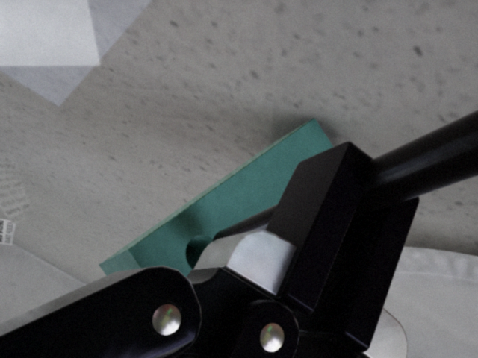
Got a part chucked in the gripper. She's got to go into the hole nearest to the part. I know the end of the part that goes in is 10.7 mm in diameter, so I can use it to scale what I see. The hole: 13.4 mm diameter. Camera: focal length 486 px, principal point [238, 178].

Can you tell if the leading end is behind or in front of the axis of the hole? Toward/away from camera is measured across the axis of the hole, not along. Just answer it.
behind
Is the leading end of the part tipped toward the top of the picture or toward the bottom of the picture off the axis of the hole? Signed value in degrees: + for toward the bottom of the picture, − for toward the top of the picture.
1
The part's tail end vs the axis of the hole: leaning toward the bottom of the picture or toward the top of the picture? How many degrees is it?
1° up
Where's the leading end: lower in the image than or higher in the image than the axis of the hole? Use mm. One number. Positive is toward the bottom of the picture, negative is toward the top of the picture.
0
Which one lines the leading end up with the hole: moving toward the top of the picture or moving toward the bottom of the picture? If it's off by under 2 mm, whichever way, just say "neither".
neither
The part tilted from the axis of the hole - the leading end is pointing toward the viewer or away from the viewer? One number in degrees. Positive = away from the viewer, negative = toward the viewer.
1
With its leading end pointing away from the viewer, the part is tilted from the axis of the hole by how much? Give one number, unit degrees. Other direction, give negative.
1
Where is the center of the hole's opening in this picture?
[203, 254]
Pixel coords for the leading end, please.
[224, 246]
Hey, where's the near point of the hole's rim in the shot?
[186, 260]
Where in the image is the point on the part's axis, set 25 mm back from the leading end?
[264, 230]
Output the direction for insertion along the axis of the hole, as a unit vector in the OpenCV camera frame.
[-0.51, 0.29, 0.81]
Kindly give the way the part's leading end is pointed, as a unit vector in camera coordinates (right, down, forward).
[-0.49, 0.30, 0.82]
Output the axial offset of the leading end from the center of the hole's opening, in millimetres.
11
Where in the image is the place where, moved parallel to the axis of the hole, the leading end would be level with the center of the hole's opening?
[208, 252]
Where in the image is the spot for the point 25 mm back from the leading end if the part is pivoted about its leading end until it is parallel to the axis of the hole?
[265, 231]
